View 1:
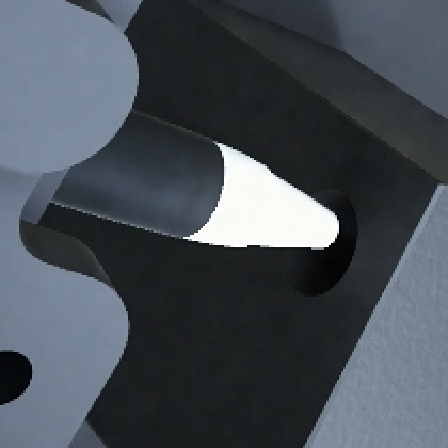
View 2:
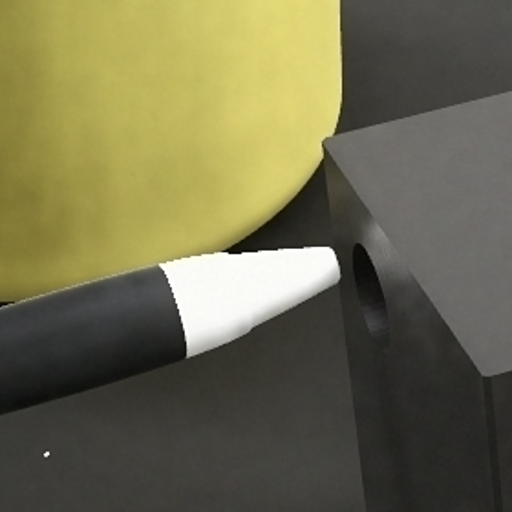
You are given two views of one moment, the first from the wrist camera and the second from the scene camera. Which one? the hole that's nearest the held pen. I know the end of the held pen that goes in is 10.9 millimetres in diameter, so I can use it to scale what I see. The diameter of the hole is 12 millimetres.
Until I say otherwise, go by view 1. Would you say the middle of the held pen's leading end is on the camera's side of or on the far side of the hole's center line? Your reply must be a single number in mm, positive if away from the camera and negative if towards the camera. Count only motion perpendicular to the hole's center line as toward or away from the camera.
-4.1

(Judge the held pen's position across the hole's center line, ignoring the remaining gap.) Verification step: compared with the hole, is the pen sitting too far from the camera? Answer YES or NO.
NO

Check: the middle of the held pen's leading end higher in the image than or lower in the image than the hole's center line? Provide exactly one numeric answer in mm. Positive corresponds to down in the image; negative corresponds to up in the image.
-1.5

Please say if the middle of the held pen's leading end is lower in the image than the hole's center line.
no

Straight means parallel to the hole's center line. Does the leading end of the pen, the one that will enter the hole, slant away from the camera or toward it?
toward

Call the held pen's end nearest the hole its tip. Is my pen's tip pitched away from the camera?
No.
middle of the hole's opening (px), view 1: [319, 242]
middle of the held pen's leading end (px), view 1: [328, 230]
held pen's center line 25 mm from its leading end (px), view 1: [140, 170]
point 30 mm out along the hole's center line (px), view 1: [100, 172]
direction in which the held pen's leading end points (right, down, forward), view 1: [0.77, 0.32, 0.56]
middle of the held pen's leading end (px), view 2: [334, 264]
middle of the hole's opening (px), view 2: [371, 297]
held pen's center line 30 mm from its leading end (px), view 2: [64, 342]
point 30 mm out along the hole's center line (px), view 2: [100, 368]
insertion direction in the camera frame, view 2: [0.94, -0.24, 0.25]
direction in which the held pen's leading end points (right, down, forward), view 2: [0.93, -0.27, 0.25]
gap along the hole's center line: 2.9 mm
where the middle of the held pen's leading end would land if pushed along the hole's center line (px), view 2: [360, 257]
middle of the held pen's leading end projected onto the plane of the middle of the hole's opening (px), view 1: [347, 236]
